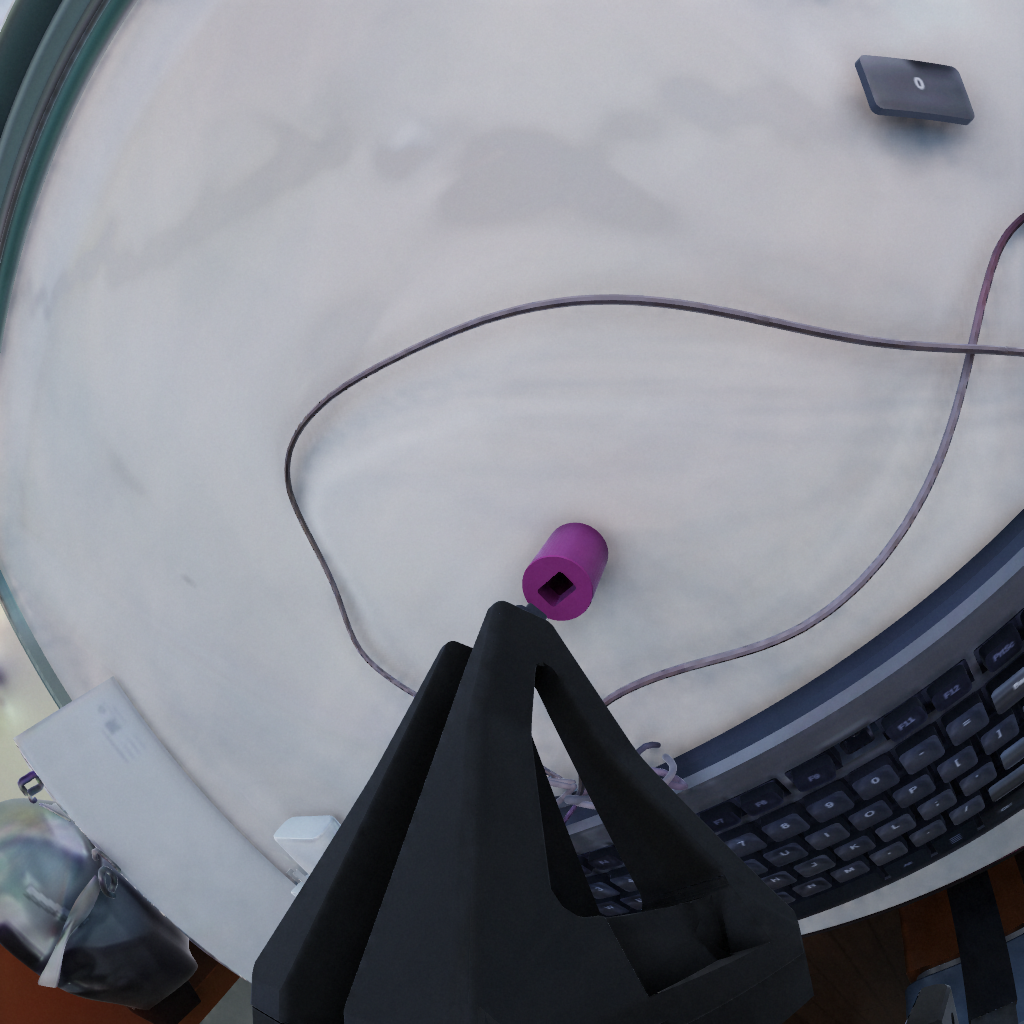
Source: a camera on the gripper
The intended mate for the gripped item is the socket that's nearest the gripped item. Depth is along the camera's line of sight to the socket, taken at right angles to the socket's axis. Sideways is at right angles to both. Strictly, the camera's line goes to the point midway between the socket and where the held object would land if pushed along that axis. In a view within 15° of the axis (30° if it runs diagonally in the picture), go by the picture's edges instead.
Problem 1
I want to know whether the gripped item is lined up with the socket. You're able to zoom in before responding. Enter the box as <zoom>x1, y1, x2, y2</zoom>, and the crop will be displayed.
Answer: <zoom>470, 510, 620, 660</zoom>
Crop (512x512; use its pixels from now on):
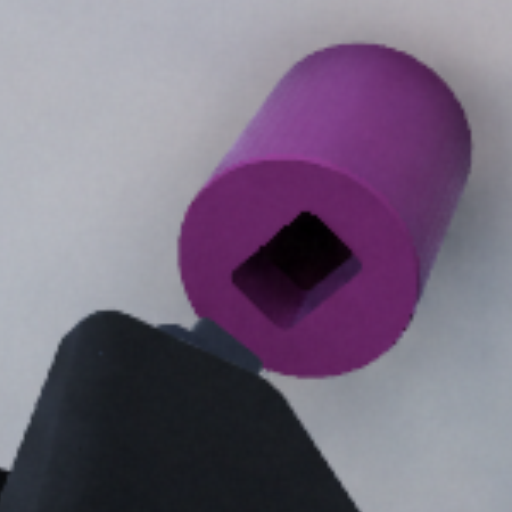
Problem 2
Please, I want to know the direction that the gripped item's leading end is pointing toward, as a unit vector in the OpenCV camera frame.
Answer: [0.33, -0.30, 0.89]
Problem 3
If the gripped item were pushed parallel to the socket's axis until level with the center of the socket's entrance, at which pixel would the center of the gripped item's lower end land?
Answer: (291, 225)
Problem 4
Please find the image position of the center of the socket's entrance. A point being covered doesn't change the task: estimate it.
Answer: (295, 272)
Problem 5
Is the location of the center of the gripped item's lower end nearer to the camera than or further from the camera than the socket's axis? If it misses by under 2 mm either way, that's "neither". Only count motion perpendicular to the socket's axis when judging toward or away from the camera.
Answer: nearer
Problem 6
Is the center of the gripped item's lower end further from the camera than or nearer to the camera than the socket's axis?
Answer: nearer
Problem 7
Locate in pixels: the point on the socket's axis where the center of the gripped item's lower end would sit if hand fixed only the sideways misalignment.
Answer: (205, 430)
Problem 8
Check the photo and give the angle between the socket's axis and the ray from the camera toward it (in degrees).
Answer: 31
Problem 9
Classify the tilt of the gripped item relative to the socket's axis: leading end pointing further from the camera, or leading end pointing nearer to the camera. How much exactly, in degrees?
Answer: 1 deg further
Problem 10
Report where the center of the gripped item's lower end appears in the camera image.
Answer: (199, 378)
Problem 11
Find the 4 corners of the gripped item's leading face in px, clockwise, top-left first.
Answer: (203, 312), (268, 364), (196, 440), (133, 391)
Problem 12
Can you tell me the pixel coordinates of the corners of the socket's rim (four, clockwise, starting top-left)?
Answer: (226, 276), (307, 207), (366, 266), (283, 333)
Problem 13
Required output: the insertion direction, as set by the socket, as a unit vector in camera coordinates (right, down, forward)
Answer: [0.33, -0.32, 0.89]
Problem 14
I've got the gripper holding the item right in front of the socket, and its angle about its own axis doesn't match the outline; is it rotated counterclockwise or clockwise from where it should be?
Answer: It's rotated 7° counterclockwise from where it should be.
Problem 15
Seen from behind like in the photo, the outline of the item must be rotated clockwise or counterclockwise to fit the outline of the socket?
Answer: clockwise
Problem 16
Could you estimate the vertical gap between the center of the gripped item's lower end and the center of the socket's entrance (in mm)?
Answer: 24.0
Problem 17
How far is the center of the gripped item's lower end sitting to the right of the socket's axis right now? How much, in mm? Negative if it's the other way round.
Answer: -2.2
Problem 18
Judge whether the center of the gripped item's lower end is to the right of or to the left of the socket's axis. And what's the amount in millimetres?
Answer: 2.2 mm left
